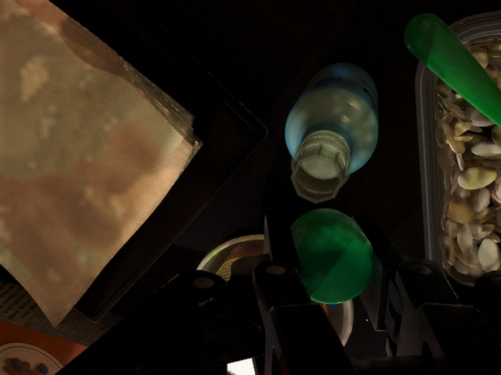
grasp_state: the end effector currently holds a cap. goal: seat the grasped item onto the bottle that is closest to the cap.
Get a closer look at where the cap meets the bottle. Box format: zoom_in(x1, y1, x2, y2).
zoom_in(220, 110, 440, 330)
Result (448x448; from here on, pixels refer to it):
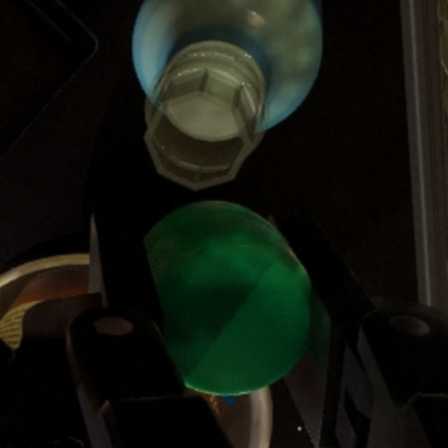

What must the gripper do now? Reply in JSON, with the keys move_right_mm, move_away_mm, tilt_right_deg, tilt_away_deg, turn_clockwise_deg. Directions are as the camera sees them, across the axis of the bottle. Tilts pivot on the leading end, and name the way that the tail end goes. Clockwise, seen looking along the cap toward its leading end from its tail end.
{"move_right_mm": -7.7, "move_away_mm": -6.8, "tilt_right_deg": -13, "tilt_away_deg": 11, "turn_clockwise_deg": 0}

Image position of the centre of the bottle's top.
(197, 141)

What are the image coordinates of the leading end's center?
(209, 274)

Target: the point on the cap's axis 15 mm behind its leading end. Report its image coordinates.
(227, 310)

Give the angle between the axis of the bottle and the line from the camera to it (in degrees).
22°

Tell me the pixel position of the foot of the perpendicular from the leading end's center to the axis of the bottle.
(171, 226)

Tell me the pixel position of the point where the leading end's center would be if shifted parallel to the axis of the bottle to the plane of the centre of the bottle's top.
(228, 182)

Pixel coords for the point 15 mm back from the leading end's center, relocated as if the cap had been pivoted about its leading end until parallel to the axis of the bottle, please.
(199, 322)
